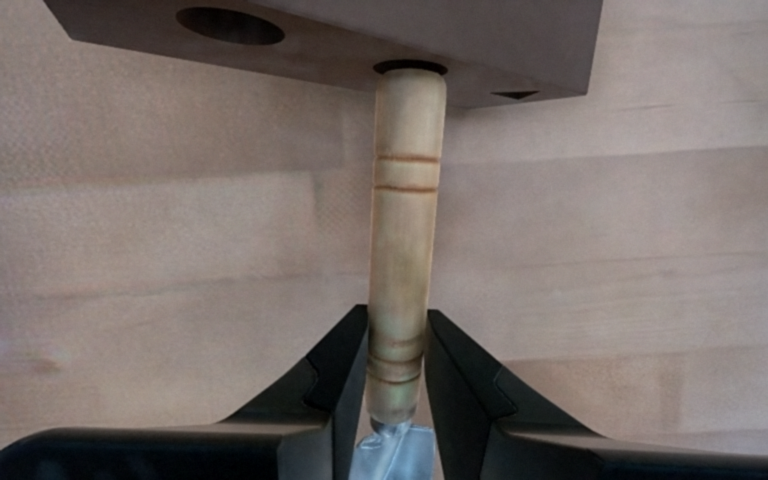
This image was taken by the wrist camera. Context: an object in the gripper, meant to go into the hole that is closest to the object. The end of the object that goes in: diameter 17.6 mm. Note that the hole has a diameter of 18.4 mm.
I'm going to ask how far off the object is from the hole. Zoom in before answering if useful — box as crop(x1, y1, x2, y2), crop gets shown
crop(240, 0, 570, 330)
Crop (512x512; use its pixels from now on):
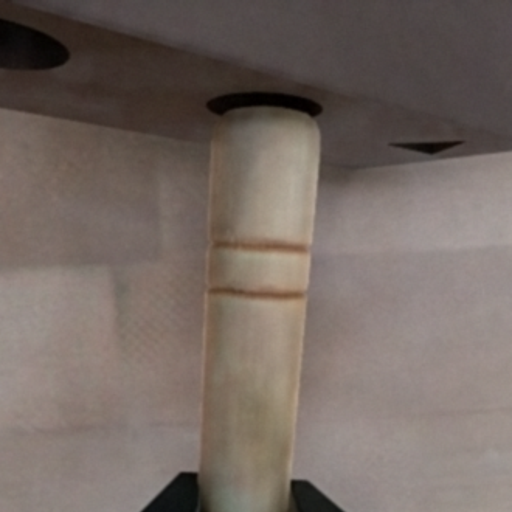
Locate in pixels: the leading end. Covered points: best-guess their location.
(267, 112)
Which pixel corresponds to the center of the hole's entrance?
(263, 108)
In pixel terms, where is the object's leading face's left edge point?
(218, 110)
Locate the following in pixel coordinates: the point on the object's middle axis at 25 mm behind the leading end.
(257, 273)
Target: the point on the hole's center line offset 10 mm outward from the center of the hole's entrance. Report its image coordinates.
(259, 176)
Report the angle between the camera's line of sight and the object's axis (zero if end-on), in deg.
79
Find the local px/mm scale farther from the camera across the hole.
1.6
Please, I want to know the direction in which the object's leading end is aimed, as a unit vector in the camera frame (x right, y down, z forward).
[0.04, -0.97, -0.25]
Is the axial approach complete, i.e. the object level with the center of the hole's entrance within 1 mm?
Yes
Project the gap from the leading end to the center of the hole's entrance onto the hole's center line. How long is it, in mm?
0 mm
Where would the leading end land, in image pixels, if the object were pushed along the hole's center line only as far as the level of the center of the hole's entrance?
(267, 108)
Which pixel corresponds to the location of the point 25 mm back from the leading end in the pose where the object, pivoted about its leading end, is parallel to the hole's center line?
(256, 273)
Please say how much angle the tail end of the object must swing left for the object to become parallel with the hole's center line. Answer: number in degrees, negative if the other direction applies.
1
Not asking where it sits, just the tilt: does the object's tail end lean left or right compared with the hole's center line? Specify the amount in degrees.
1° right
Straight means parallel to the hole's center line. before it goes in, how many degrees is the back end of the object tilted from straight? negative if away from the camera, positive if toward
-2°
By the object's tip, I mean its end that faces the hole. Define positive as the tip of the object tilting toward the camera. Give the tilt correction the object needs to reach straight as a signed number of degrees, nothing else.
-2
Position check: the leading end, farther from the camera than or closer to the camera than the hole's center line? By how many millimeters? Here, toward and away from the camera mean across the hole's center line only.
0 mm
